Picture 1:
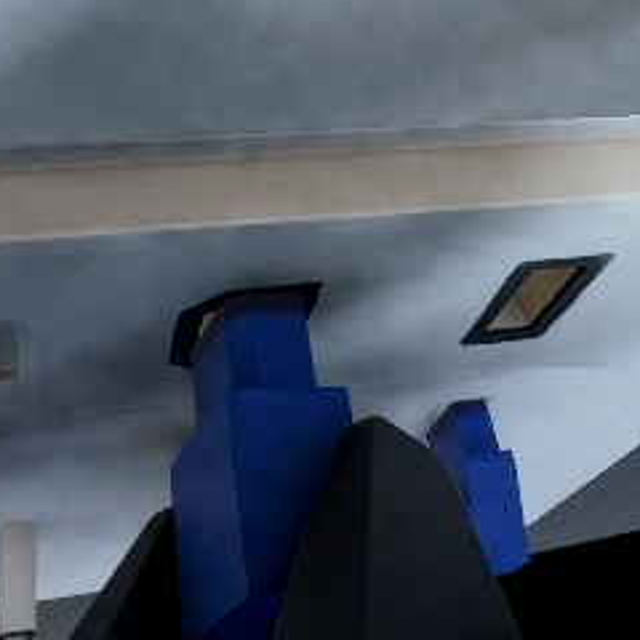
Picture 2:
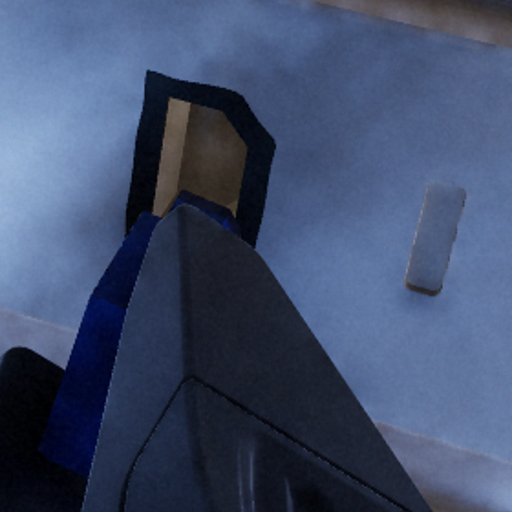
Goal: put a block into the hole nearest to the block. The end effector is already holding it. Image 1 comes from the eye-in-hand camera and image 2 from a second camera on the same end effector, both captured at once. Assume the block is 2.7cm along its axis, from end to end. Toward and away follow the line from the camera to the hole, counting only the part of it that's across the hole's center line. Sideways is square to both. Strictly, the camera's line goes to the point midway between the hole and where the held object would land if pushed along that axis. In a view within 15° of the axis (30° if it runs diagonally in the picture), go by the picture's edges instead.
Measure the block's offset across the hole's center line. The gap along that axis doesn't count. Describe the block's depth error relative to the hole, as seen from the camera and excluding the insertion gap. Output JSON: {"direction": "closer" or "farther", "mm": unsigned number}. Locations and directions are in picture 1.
{"direction": "closer", "mm": 8.8}
